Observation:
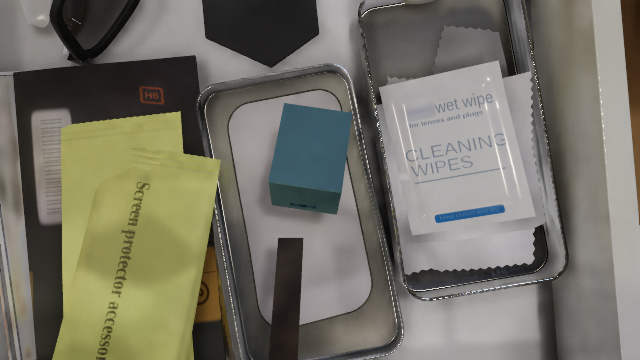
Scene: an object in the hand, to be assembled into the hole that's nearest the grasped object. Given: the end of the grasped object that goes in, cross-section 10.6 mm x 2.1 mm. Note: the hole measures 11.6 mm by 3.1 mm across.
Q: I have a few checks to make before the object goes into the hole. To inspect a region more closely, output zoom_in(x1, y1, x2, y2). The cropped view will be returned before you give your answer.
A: zoom_in(210, 170, 390, 350)
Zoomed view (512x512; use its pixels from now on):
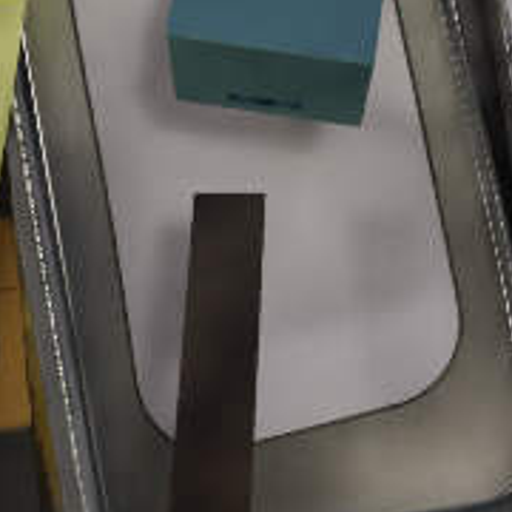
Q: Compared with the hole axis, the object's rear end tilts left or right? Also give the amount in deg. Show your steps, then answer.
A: Leading end at (229, 193)
30 mm back along its center line: (218, 403)
If it were straight, that would be at (193, 401)
The difference has a component of 24.6 px right
At about 7.3 px/mm, that's 24.6 / 7.3 = 3.4 mm
Its rear end leans asin(3.4 / 30) = 7° that way, so its leading end points left
Answer: Right, 7 degrees
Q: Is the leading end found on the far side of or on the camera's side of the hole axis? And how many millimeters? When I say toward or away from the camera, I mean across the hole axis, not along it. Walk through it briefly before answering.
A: Leading end at (229, 193), hole at (265, 102)
Gap along the axis ≈ 17.0 mm
Pushed straight in, it lands at (248, 85)
Its miss has a component of 13.2 px towards the camera
Scale that way ≈ 2.31 px/mm
Offset = 13.2 / 2.31 = 5.7 mm
Answer: Camera's side, 5.7 mm
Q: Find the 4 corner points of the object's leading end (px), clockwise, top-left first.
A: (194, 189), (266, 192), (265, 197), (194, 193)
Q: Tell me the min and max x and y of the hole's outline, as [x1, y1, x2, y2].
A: [228, 93, 303, 111]
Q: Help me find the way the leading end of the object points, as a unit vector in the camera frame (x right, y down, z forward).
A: [0.03, -0.91, 0.40]
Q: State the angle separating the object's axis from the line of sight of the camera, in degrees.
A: 73 degrees
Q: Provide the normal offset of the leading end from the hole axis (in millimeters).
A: 6.5 mm
